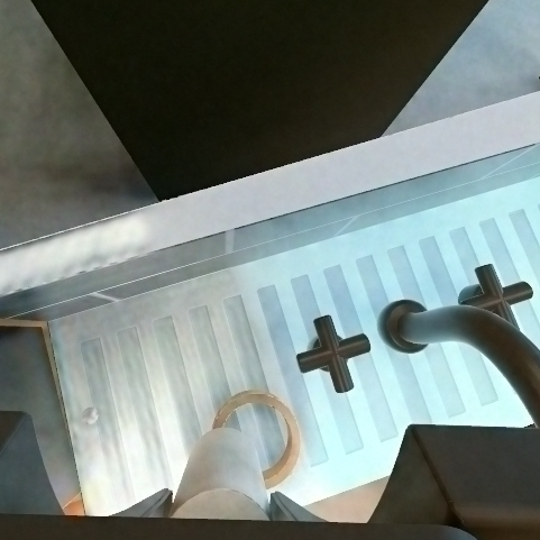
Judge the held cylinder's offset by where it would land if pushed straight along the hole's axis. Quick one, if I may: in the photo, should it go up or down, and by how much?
Up, 6.1 mm
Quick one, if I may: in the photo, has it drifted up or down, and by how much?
Down, 6.1 mm
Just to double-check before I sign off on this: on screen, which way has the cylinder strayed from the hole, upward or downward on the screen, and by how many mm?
Downward, 6.1 mm
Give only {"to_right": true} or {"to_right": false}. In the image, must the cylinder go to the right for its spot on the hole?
{"to_right": true}
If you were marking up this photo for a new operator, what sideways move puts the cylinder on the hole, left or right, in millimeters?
Right, 14.3 mm
